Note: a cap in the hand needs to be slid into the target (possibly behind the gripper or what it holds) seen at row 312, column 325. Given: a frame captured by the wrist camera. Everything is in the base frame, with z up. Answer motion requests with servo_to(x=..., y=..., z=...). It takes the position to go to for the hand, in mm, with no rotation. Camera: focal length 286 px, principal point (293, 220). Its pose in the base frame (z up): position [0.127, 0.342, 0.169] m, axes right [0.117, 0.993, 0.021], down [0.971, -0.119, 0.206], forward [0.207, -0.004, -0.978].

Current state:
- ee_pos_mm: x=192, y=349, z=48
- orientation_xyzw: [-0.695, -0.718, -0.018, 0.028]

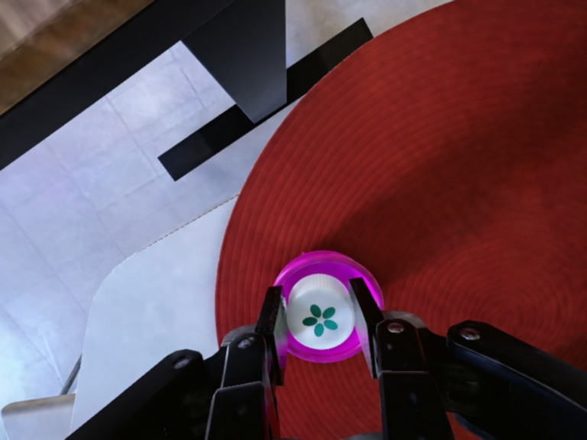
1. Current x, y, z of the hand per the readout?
x=192, y=349, z=48

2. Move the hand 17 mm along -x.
servo_to(x=175, y=349, z=48)

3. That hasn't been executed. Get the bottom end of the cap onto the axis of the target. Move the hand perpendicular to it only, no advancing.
servo_to(x=201, y=352, z=48)
